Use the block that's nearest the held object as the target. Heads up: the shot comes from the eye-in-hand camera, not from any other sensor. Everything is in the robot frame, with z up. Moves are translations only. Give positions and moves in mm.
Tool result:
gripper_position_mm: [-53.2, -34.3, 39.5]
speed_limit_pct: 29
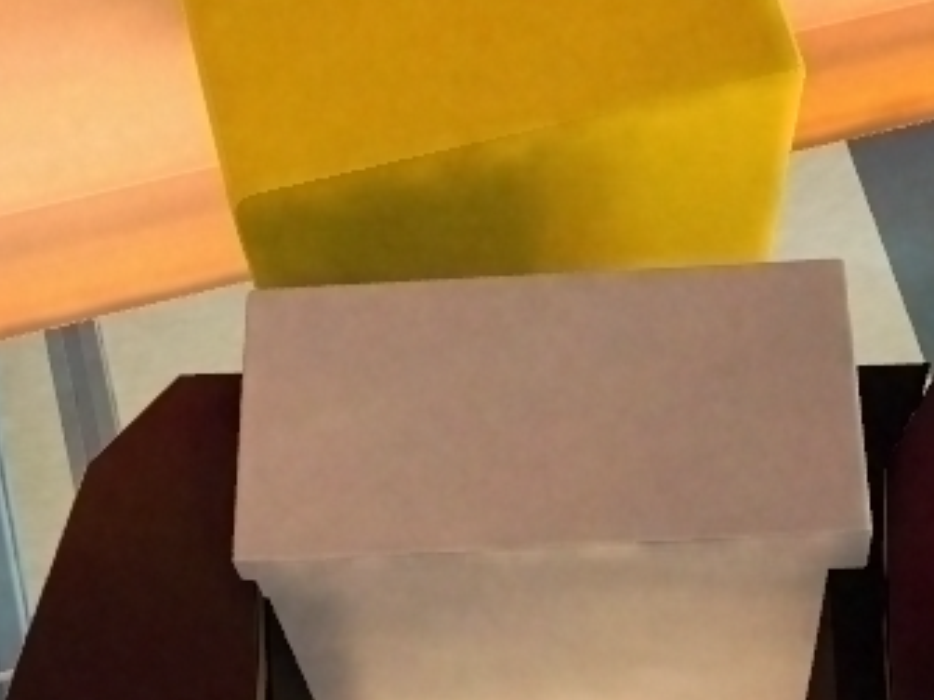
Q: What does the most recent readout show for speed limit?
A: 29%

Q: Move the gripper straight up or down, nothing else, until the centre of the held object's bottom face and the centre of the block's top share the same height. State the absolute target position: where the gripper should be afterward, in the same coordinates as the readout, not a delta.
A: [-53.2, -34.3, 30.9]
